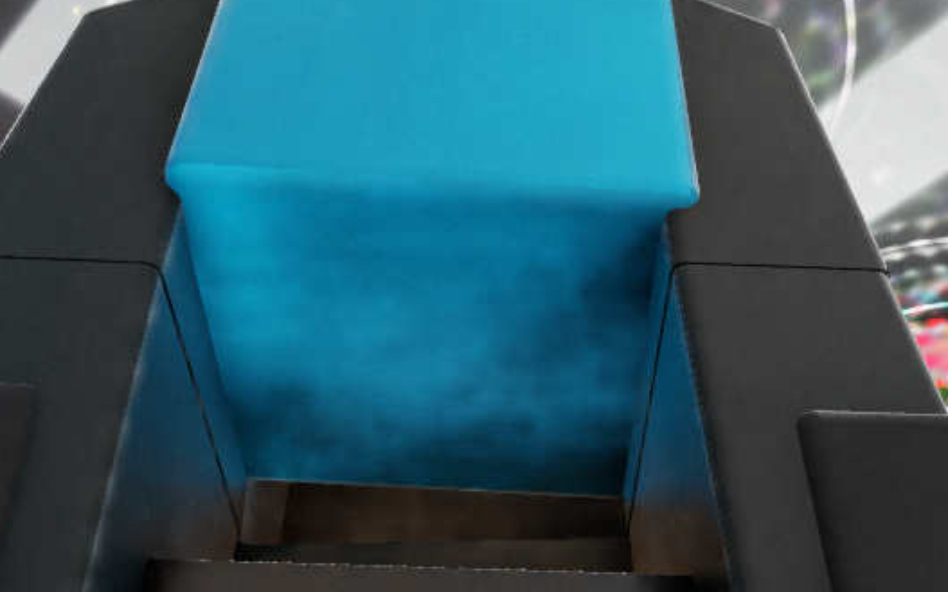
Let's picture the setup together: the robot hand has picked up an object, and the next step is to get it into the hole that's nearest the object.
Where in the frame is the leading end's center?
(433, 333)
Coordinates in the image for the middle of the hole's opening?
(462, 367)
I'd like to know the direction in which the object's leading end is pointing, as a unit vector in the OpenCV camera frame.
[-0.06, 0.71, 0.70]
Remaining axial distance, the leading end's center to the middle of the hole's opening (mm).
3.7 mm
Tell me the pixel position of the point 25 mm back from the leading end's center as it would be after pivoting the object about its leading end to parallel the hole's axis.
(412, 80)
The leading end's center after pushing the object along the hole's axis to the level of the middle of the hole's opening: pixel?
(435, 364)
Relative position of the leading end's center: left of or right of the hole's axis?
left
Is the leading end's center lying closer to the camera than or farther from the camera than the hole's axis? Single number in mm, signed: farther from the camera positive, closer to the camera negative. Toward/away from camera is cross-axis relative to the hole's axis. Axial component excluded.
0.6
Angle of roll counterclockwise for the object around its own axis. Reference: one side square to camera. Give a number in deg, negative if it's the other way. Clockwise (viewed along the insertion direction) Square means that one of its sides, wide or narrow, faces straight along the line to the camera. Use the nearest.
-0.5
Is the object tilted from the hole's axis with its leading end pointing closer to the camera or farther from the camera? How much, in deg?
farther, 1.5°
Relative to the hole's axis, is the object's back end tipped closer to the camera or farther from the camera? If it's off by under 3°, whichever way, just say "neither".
neither
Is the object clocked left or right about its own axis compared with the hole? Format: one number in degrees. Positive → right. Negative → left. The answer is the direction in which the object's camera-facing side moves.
-1.0
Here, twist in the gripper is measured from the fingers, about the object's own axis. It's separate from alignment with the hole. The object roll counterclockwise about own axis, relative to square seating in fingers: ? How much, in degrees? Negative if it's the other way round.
-2.7
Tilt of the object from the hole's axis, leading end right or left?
left
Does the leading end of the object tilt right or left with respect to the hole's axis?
left
